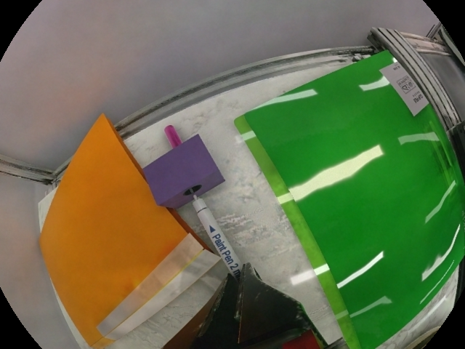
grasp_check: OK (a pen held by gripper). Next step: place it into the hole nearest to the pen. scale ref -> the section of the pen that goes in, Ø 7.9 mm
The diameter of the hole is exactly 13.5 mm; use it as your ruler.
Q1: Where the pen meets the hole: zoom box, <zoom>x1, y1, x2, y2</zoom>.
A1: <zoom>150, 150, 250, 250</zoom>
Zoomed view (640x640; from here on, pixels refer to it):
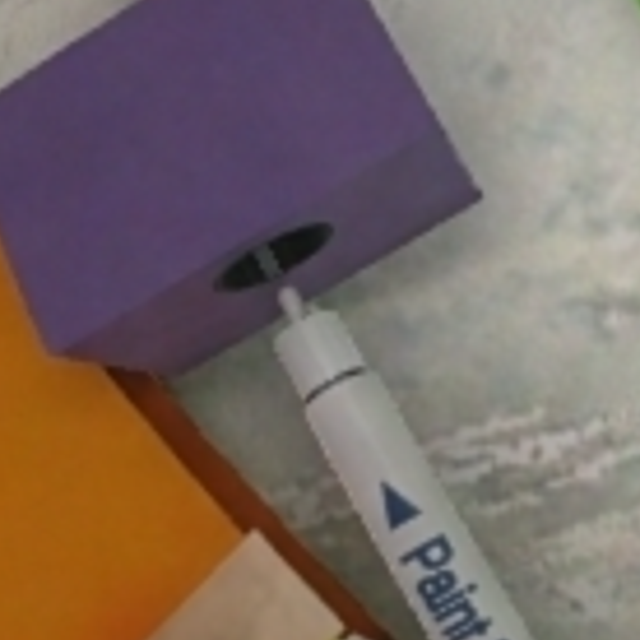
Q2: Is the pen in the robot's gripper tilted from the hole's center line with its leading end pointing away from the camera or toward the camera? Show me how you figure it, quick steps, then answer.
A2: If it were straight, the pen would be seen about 75° from end-on
It's seen about 70° from end-on
Its back end leans 75 - 70 = 5° toward the camera, so its leading end points away from the camera
=> Away
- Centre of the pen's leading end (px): (283, 288)
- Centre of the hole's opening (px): (273, 259)
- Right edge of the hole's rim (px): (326, 232)
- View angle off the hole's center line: 74°
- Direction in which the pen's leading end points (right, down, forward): [-0.51, -0.79, 0.34]
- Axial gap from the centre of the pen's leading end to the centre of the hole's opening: 3.6 mm
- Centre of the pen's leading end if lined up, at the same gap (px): (287, 286)
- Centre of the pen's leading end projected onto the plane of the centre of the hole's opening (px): (269, 260)
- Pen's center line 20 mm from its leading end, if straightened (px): (366, 442)
